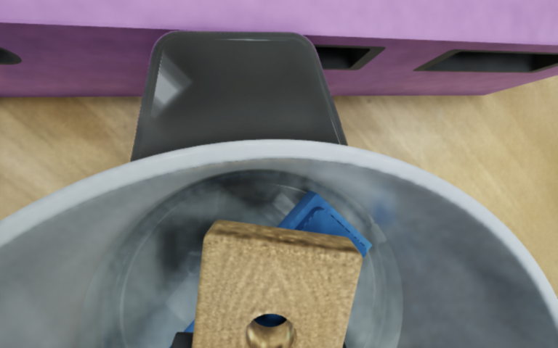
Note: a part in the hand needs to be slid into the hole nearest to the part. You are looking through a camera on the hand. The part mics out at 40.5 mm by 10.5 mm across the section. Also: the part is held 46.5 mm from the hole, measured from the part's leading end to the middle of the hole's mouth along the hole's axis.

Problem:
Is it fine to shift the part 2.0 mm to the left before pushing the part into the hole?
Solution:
No. That move goes the wrong way. Tilt the part's rear end 12° to the right and 5° nearer to the camera, pivoting on its leading end. Twist it 7° clockwise, as seen from its rear end. Move the part 2.0 mm to the right. Then guide it straight in.
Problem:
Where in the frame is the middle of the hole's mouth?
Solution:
(284, 57)
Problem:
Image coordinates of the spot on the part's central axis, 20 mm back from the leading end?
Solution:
(273, 300)
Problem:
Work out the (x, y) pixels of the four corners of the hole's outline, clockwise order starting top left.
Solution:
(193, 42), (372, 48), (349, 68), (203, 66)
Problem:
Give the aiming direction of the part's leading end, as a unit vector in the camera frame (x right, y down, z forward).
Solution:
[0.15, -0.98, -0.15]
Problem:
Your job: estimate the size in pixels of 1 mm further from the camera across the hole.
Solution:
1.8
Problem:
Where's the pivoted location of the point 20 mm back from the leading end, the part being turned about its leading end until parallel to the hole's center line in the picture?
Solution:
(288, 305)
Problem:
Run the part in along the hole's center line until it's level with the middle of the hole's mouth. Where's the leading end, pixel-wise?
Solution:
(276, 57)
